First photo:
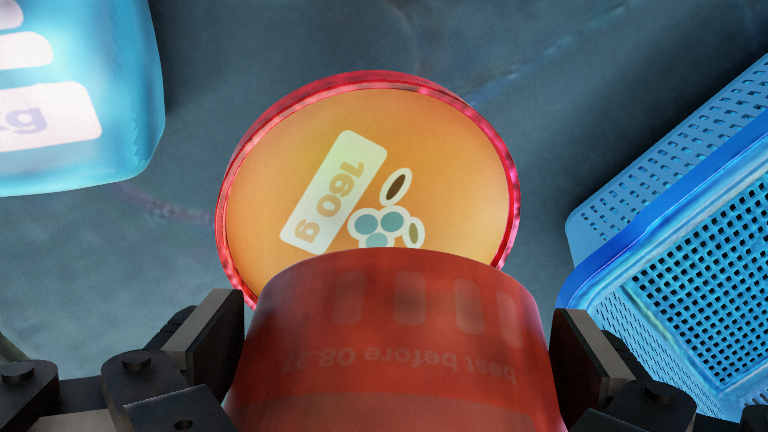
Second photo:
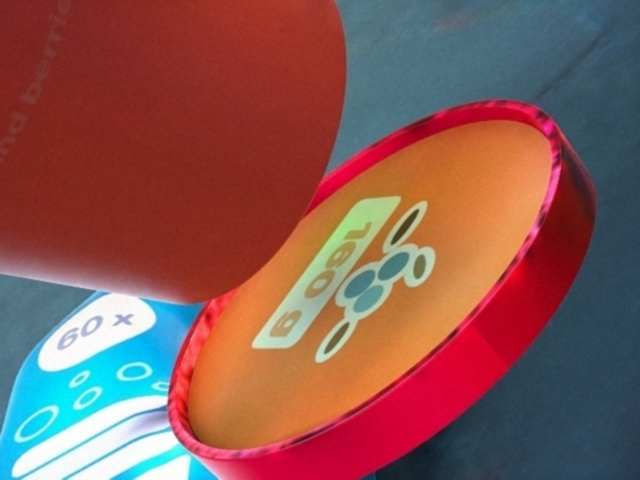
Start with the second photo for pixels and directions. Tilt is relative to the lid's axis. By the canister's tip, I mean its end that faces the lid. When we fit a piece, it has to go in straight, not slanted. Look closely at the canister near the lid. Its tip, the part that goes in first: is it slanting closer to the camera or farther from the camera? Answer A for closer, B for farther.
B
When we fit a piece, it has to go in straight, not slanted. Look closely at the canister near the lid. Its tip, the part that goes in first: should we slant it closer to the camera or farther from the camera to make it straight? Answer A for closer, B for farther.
A
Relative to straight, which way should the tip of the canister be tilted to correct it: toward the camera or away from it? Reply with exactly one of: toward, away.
toward
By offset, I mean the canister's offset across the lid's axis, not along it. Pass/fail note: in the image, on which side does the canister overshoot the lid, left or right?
Left
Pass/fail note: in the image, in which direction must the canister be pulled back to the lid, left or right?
Right
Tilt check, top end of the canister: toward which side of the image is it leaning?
Left
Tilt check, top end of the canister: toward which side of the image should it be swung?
Right
